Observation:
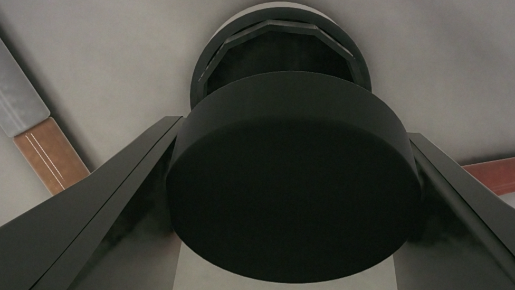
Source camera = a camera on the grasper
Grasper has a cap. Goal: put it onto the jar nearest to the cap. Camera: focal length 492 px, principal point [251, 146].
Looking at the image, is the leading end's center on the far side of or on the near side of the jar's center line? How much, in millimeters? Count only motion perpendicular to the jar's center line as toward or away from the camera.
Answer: Far side, 6 mm
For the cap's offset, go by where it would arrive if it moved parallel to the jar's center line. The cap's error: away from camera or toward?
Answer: Away from the camera.
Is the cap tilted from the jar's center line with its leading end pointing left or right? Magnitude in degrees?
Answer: Right, 5 degrees
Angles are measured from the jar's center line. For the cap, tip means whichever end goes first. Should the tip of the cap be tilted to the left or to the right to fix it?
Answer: The tip should be tilted to the left.
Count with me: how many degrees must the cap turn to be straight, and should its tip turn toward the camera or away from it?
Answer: 22 degrees, away from the camera.
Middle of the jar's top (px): [281, 114]
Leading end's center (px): [290, 166]
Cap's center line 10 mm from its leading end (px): [290, 204]
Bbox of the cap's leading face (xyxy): [175, 69, 410, 236]
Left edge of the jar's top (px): [195, 124]
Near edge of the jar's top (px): [271, 24]
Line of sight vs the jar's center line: 17 degrees
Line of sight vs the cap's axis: 46 degrees
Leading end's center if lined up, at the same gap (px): [284, 141]
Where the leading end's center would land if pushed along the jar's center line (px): [286, 136]
